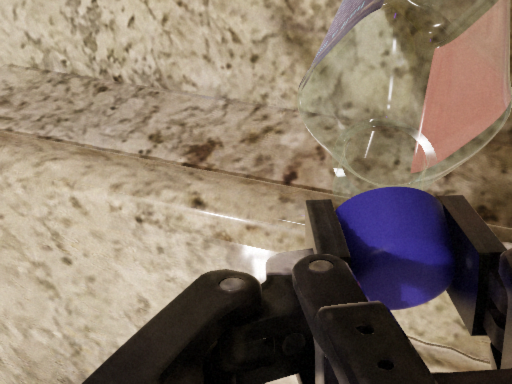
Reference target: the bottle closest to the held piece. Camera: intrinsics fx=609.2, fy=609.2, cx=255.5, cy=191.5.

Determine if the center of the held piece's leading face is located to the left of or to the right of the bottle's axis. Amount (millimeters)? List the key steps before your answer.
Leading end at (385, 222), bottle at (375, 193)
Gap along the axis ≈ 12.7 mm
Pushed straight on, it lands at (391, 193)
Its miss has a component of 15.6 px right
Scale that way ≈ 3.55 px/mm
Offset = 15.6 / 3.55 = 4.4 mm
Answer: 4.4 mm right

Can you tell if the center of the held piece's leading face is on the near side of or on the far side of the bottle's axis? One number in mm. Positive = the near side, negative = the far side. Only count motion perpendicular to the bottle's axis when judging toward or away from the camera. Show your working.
Leading end at (385, 222), bottle at (375, 193)
Gap along the axis ≈ 12.7 mm
Pushed straight on, it lands at (391, 193)
Its miss has a component of 3.5 px to the near side
Scale that way ≈ 2.63 px/mm
Offset = 3.5 / 2.63 = 1.3 mm
Answer: +1.3

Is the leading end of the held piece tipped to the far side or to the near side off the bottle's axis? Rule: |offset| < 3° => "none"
near side

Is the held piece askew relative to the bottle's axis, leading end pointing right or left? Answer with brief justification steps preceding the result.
Leading end at (385, 222)
20 mm back along its center line: (397, 286)
If it were straight, that would be at (373, 277)
The difference has a component of 26.6 px right
At about 4.13 px/mm, that's 26.6 / 4.13 = 6.4 mm
Its tail end leans asin(6.4 / 20) = 19° that way, so its leading end points left
Answer: left

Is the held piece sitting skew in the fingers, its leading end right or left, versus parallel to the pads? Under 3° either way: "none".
none

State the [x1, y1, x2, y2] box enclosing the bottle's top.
[332, 157, 421, 225]

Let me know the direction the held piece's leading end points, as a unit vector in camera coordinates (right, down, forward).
[-0.02, -0.76, 0.64]
